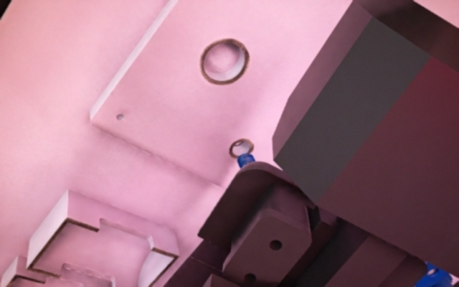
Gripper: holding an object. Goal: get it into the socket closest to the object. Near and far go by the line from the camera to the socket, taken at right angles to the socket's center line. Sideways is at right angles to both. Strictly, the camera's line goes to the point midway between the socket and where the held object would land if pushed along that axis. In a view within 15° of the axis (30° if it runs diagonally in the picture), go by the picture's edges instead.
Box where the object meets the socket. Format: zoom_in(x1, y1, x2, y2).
zoom_in(180, 100, 280, 200)
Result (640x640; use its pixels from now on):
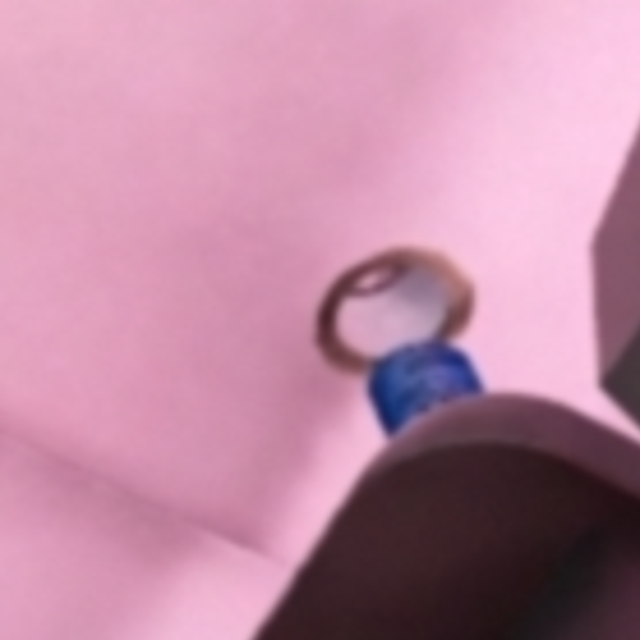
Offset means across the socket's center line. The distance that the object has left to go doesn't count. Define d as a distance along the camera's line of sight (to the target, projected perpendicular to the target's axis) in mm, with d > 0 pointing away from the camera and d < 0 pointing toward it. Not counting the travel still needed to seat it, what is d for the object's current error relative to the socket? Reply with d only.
-3.7
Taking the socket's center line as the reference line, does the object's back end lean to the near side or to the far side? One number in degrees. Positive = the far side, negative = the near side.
0
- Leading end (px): [419, 380]
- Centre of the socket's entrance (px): [394, 314]
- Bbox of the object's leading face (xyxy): [367, 336, 472, 422]
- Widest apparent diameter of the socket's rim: 119 px
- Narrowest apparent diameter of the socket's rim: 90 px
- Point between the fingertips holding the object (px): [520, 537]
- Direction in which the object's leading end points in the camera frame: [-0.24, -0.57, 0.78]
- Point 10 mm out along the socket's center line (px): [431, 390]
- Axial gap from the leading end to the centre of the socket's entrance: 12.5 mm
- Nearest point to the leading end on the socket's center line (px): [440, 410]
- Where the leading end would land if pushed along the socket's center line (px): [374, 283]
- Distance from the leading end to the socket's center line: 3.7 mm
